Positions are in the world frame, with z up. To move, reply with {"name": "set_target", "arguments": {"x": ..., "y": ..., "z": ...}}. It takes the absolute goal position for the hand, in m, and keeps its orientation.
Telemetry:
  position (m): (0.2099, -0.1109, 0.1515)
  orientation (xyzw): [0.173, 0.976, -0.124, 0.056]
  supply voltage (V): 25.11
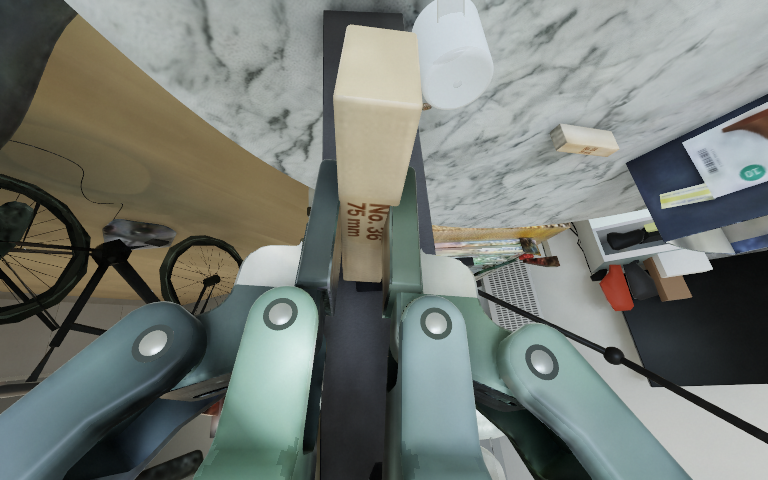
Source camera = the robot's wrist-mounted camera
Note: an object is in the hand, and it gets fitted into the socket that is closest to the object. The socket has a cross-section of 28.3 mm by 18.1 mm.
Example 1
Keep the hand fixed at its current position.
{"name": "set_target", "arguments": {"x": 0.2099, "y": -0.1109, "z": 0.1515}}
